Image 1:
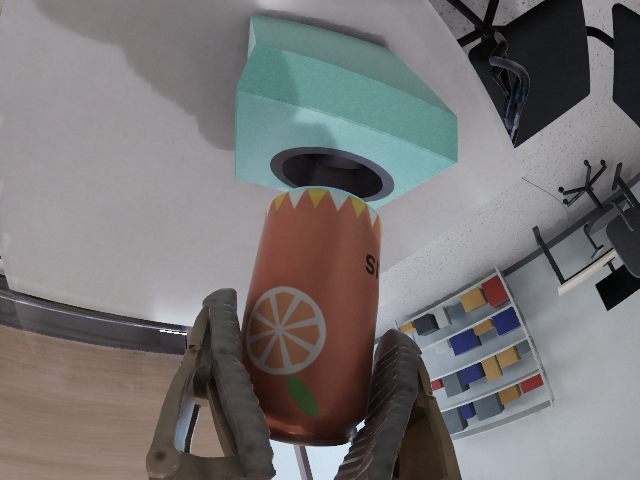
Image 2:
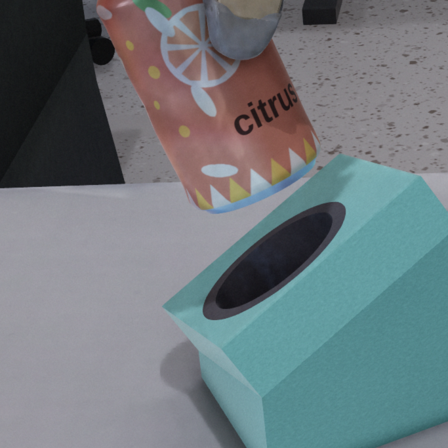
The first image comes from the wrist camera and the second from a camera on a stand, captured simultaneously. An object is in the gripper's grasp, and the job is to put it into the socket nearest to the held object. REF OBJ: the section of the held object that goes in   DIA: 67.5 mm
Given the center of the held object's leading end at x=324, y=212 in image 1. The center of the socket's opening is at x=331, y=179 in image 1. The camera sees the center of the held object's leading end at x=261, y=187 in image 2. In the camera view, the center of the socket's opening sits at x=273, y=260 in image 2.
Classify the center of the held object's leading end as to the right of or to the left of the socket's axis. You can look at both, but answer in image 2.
right

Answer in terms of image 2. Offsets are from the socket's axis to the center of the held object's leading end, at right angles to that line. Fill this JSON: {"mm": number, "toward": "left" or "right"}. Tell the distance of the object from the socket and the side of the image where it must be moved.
{"mm": 16.9, "toward": "left"}

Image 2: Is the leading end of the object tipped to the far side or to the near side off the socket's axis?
near side

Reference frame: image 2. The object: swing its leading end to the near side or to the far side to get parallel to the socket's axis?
far side

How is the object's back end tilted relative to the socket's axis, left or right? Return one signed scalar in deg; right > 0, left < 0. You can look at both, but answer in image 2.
+13

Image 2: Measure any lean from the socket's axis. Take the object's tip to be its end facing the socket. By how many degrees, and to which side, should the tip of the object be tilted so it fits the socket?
13° to the right

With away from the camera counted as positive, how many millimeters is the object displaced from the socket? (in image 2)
6.9 mm
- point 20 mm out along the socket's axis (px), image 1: x=326, y=206
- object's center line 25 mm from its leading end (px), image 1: x=318, y=251
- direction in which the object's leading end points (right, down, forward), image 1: [0.13, -0.90, 0.41]
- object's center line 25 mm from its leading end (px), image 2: x=239, y=140
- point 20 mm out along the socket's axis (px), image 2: x=248, y=228
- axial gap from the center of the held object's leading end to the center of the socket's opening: 29.4 mm
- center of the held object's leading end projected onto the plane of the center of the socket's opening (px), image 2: x=298, y=234
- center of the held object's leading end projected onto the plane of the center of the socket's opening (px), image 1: x=333, y=167

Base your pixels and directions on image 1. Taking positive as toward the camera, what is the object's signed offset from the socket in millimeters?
+18.2 mm

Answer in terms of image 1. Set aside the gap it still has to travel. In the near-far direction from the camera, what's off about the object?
It's too near the camera.
